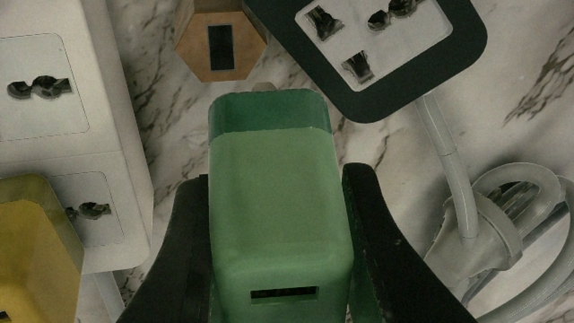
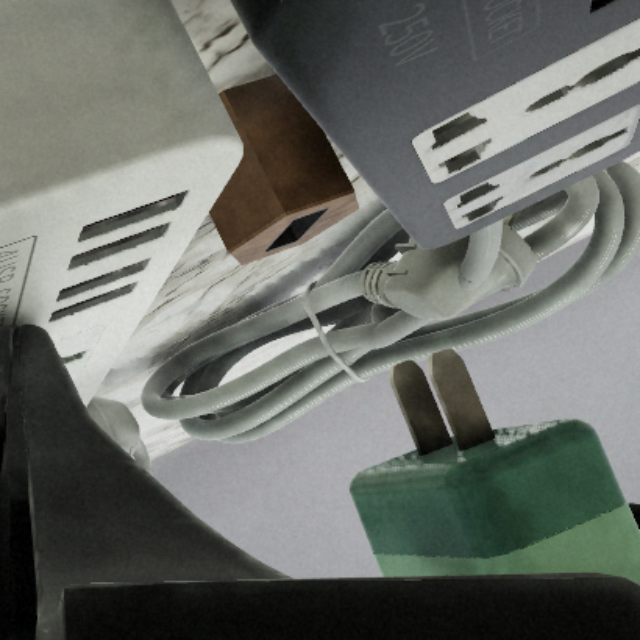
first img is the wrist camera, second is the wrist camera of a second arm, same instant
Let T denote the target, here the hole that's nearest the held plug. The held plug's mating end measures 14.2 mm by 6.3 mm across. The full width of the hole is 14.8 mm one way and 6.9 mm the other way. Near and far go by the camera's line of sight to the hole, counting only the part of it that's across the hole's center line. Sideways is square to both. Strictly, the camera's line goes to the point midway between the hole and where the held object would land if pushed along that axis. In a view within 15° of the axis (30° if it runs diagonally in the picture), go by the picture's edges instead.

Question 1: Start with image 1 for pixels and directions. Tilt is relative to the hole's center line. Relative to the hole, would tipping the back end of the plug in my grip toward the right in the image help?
Yes
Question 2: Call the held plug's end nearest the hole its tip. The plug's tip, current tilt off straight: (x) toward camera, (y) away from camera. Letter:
x
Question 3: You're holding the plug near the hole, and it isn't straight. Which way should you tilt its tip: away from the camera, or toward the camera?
away
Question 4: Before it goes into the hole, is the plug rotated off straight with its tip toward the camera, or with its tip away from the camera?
It's rotated with its tip toward the camera.
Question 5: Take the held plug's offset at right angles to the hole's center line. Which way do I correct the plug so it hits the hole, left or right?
left
